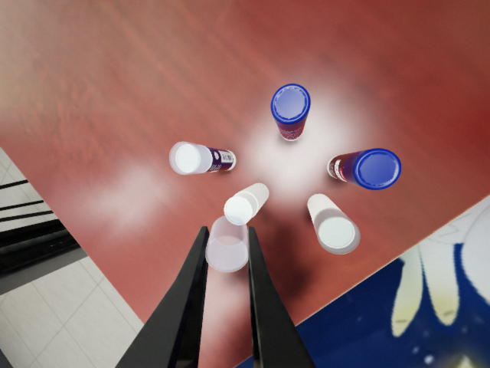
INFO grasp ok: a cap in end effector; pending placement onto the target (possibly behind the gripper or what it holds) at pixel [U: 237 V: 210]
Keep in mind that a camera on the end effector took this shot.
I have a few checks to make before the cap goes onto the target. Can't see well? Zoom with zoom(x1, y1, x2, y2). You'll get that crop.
zoom(180, 170, 290, 280)
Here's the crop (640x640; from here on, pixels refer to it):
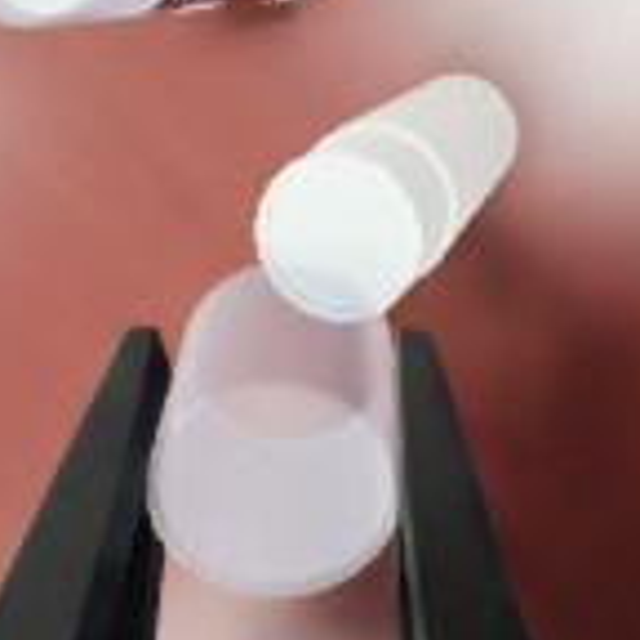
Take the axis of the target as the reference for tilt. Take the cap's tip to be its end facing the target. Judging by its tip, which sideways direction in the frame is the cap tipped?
Left
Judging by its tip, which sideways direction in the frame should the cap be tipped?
Right
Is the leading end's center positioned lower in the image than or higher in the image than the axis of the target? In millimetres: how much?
lower, 11.0 mm
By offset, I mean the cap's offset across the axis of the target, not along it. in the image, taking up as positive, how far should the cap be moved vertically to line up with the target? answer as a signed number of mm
+11.0 mm
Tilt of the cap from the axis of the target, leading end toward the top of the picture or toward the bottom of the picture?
up
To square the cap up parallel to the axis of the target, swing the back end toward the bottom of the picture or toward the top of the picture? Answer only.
up
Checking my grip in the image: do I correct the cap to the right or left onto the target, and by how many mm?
Right, 1.8 mm
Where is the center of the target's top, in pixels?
(336, 238)
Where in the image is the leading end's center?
(288, 356)
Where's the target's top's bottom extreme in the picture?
(336, 322)
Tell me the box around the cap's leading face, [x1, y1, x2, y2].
[182, 261, 393, 446]
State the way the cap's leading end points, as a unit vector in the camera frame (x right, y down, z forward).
[-0.02, -0.30, 0.95]
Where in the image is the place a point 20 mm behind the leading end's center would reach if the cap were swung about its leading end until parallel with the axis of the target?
(222, 426)
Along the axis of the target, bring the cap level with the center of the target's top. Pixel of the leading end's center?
(323, 319)
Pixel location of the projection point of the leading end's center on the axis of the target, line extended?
(302, 267)
